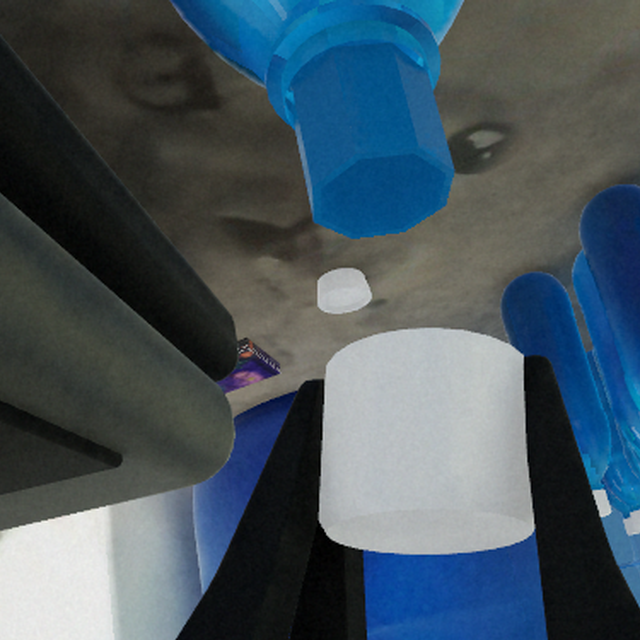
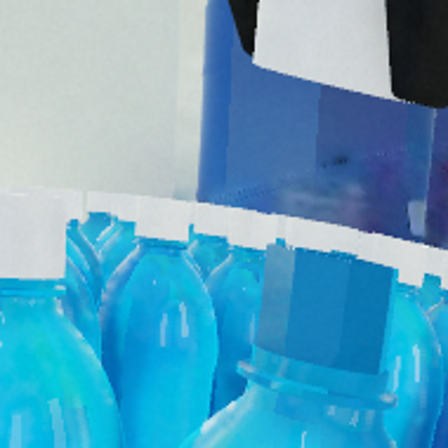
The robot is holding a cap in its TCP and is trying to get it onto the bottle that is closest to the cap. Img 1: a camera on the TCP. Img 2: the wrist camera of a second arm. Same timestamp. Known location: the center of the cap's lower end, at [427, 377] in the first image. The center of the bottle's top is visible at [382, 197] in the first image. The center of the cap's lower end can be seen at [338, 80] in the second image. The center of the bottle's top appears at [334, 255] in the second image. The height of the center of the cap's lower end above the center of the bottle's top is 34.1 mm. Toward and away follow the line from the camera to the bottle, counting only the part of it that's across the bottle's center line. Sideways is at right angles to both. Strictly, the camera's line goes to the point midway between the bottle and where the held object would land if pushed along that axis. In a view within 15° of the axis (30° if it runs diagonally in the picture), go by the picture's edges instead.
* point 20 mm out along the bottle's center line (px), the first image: [407, 302]
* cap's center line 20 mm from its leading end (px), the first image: [429, 506]
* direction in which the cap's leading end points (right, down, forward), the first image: [-0.01, -0.92, 0.38]
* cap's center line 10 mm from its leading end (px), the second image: [345, 30]
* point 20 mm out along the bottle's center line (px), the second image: [344, 154]
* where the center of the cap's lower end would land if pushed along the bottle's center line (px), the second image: [324, 253]
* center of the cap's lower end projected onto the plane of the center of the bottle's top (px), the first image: [382, 188]

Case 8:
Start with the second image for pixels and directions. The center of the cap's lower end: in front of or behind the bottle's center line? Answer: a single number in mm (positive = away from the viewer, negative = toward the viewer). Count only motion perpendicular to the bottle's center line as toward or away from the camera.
-2

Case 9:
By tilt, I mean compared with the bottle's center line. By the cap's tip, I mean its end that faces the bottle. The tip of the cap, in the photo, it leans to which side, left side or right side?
left

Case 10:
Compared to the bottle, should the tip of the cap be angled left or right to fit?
Right.

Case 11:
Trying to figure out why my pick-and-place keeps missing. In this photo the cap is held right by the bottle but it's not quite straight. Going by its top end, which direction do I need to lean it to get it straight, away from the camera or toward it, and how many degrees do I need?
Away from the camera, 12°

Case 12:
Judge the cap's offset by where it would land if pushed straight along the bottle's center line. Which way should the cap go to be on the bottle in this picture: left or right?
right

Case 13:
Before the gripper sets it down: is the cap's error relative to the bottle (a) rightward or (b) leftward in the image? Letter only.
b
